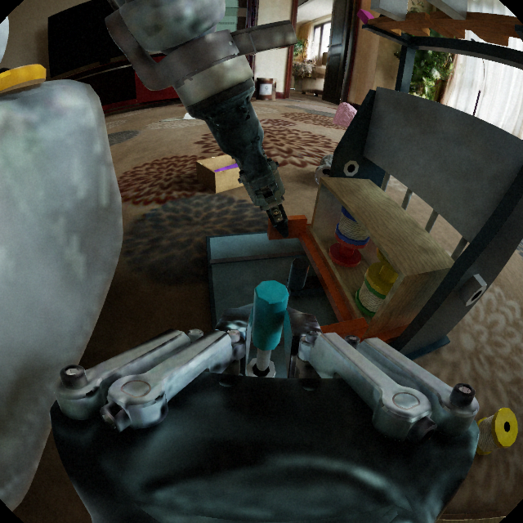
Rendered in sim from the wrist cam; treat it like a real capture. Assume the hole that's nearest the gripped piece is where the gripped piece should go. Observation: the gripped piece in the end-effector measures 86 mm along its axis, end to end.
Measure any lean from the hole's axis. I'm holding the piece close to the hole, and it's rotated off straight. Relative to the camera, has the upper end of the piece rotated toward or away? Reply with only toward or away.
away
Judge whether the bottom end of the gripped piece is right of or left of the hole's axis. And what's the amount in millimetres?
right, 0.6 mm
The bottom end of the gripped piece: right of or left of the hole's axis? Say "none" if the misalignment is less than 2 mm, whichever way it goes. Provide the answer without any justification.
none
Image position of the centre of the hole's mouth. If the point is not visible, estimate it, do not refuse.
(260, 369)
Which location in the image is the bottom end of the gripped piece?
(261, 368)
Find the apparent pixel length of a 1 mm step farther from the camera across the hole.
1.1
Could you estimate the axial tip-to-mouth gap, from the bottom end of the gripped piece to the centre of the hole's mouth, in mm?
2.0 mm
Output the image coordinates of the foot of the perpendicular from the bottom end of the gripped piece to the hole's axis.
(261, 368)
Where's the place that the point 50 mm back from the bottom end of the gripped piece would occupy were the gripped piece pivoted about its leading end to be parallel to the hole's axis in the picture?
(266, 337)
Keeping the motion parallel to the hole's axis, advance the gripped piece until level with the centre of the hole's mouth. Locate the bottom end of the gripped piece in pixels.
(261, 369)
